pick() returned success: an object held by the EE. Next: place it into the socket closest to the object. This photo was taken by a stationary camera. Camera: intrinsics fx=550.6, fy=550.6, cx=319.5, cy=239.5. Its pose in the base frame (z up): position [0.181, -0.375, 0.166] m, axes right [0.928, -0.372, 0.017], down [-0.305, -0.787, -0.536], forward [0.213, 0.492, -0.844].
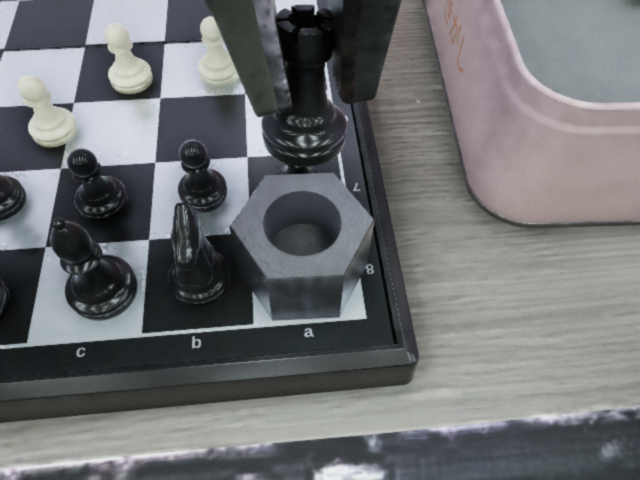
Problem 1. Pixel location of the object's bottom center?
(304, 141)
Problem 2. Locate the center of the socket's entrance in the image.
(302, 222)
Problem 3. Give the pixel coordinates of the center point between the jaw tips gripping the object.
(308, 56)
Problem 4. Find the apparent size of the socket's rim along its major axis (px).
79 px
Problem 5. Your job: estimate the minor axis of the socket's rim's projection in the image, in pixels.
65 px
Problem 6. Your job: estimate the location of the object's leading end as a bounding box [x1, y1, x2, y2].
[263, 116, 344, 168]
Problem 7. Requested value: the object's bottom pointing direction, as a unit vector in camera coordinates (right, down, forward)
[-0.04, 0.66, 0.75]
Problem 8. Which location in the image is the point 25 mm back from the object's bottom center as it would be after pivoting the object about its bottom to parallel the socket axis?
(302, 43)
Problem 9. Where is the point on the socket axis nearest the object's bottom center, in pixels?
(300, 132)
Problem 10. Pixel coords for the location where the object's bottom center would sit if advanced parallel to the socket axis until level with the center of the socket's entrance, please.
(304, 230)
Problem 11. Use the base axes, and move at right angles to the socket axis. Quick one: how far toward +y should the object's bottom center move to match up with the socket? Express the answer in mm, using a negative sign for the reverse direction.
2.6
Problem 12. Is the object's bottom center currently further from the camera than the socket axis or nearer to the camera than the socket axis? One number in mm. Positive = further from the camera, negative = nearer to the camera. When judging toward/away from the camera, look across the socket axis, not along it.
-2.6
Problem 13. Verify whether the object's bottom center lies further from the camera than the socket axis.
No
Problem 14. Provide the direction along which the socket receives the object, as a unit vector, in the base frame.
[0.00, 0.00, -1.00]
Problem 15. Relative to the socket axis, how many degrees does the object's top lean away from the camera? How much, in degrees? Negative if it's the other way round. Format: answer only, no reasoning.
9
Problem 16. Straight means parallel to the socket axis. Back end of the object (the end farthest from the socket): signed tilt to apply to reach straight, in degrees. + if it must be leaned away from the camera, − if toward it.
-9°
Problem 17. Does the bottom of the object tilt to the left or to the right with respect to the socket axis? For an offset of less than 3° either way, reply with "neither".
neither
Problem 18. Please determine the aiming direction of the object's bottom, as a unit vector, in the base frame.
[-0.08, -0.14, -0.99]
